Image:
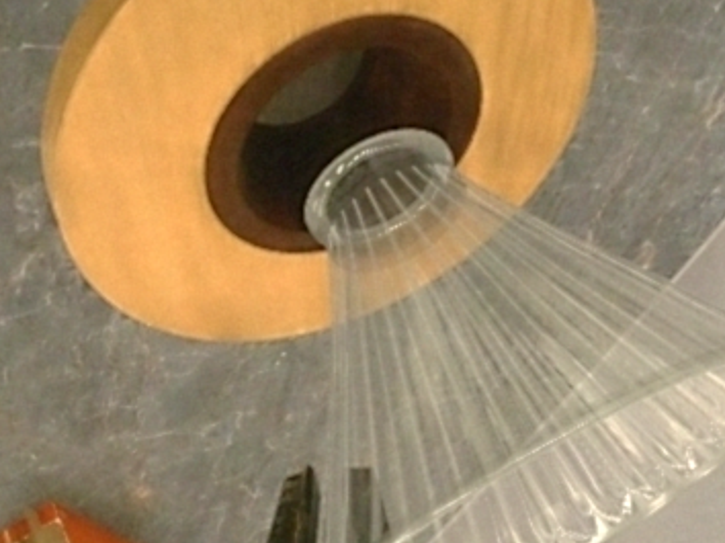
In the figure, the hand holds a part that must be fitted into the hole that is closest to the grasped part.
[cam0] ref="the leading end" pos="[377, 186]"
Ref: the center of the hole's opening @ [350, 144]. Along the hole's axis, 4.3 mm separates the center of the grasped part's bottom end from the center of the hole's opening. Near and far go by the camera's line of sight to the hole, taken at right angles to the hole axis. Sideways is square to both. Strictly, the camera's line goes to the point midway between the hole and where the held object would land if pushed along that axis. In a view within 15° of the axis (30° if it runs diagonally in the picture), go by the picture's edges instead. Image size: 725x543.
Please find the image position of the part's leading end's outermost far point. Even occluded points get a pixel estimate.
[401, 222]
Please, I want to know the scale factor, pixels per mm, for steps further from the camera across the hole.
3.3
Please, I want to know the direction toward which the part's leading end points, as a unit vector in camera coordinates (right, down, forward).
[-0.39, -0.82, 0.42]
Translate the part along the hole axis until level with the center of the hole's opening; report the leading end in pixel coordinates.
[368, 174]
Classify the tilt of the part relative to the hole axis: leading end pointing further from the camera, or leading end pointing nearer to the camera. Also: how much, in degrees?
nearer, 5°
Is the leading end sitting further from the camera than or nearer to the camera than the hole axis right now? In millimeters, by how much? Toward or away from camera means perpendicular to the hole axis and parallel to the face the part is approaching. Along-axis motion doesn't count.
further, 10.9 mm
